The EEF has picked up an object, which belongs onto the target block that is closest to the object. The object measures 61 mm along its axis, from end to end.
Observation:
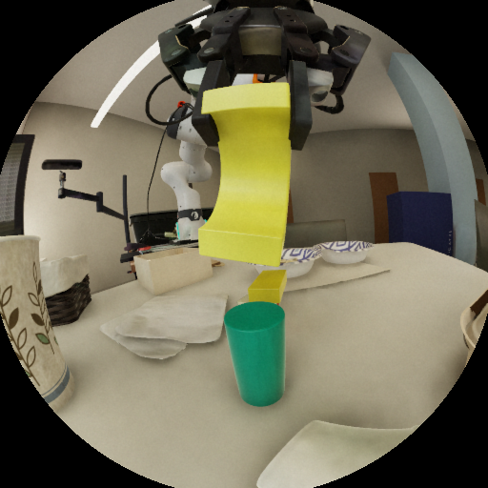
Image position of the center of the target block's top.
[253, 313]
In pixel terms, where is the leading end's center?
[247, 247]
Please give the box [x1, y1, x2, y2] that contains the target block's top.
[223, 300, 284, 330]
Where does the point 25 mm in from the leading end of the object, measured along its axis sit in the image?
[250, 186]
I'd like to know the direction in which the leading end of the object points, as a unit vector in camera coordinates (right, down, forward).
[-0.04, 0.95, 0.32]
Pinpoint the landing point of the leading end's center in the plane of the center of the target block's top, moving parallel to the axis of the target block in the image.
[254, 313]
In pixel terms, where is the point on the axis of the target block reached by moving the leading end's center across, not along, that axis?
[247, 247]
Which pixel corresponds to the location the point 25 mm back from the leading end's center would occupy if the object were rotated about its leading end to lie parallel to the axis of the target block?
[240, 188]
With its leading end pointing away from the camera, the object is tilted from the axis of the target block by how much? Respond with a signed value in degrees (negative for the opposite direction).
13
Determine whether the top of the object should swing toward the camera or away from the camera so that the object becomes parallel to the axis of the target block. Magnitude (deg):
Away, 13 degrees
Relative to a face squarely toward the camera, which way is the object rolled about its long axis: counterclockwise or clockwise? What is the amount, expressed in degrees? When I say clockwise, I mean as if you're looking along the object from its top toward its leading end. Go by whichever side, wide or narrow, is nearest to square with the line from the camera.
Clockwise, 14 degrees
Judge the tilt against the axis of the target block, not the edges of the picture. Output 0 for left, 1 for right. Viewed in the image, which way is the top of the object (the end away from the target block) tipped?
1
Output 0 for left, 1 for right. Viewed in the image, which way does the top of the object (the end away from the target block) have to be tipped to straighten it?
0
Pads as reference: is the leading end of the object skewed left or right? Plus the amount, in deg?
Right, 1 degree
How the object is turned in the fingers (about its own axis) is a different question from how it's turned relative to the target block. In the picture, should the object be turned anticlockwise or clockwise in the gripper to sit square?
anticlockwise
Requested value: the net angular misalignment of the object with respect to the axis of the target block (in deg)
15 degrees
